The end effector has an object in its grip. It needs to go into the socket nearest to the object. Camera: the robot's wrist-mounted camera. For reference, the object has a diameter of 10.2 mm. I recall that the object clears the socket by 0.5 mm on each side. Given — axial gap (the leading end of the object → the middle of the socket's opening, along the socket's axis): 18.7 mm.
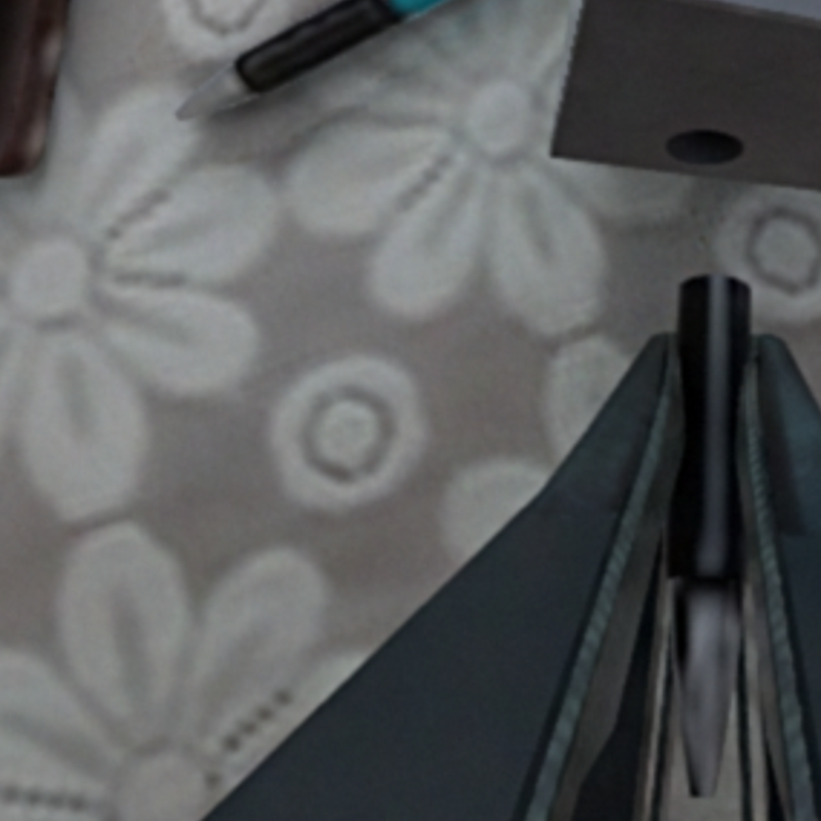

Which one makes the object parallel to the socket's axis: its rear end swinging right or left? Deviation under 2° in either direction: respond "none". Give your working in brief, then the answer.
Leading end at [714, 290]
30 mm back along its center line: [708, 550]
If it were straight, that would be at [710, 553]
The difference has a component of 2.7 px left
At about 8.94 px/mm, that's 2.7 / 8.94 = 0.3 mm
Its rear end leans asin(0.3 / 30) = 1° that way, so its leading end points right
So: none

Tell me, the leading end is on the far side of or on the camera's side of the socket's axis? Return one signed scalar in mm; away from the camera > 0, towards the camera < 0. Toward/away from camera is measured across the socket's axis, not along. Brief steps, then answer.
Leading end at [714, 290], socket at [704, 148]
Gap along the axis ≈ 18.7 mm
Pushed straight in, it lands at [716, 164]
Its miss has a component of 16.4 px away from the camera
Scale that way ≈ 2.97 px/mm
Offset = 16.4 / 2.97 = 5.5 mm
So: 5.5

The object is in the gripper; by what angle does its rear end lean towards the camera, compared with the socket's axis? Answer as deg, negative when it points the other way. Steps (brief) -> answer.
If it were straight, the object would be seen about 75° from end-on
It's seen about 66° from end-on
Its rear end leans 75 - 66 = 9° towards the camera, so its leading end points away from the camera
So: 9

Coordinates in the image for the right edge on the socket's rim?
[744, 148]

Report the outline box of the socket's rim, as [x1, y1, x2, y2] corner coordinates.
[664, 129, 744, 164]

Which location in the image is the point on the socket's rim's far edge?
[704, 165]

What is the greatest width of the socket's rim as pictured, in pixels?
80 px

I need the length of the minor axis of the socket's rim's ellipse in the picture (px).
35 px

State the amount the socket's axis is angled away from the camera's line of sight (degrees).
64°

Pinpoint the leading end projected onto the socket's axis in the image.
[701, 278]
